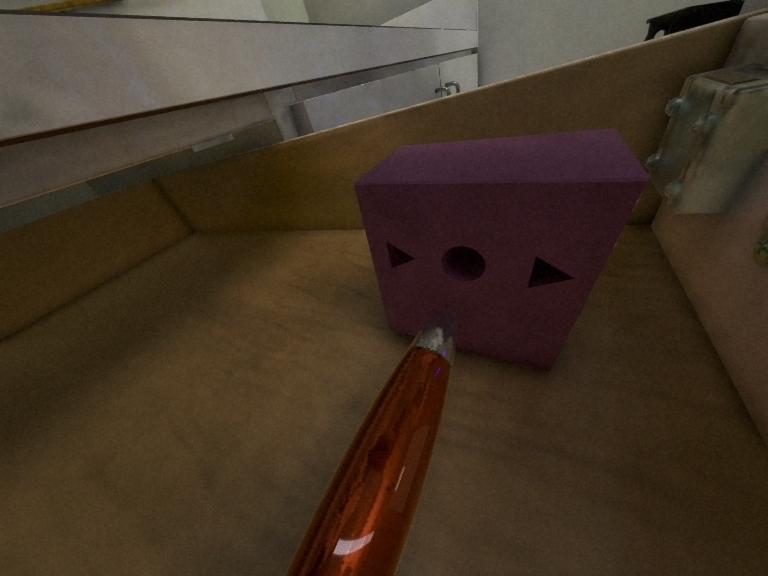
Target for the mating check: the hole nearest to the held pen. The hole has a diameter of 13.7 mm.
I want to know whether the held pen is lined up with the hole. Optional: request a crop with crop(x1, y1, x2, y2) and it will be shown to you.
crop(260, 150, 640, 530)
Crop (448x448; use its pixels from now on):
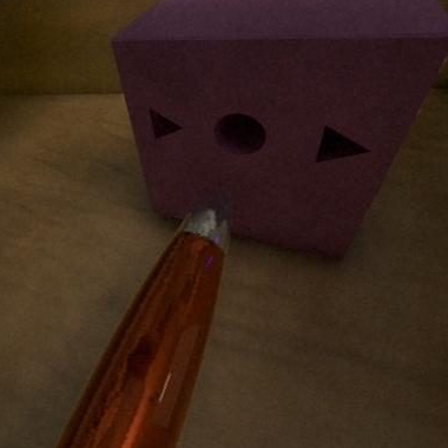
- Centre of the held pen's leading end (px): x=222, y=191
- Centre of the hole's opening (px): x=238, y=135
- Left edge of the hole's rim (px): x=214, y=127
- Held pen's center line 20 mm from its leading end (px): x=188, y=272
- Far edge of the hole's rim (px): x=232, y=153
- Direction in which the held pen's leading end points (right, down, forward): [0.46, -0.63, 0.63]
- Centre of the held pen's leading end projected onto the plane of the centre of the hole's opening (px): x=244, y=131
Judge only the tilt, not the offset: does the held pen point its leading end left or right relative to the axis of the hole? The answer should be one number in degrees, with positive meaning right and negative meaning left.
2
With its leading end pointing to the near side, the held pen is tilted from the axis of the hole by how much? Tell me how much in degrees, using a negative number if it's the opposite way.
0
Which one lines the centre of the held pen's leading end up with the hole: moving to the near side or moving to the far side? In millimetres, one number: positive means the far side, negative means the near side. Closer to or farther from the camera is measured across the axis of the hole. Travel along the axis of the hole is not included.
1.8
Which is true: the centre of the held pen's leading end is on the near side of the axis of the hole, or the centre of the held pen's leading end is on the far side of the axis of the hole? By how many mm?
1.8 mm to the near side
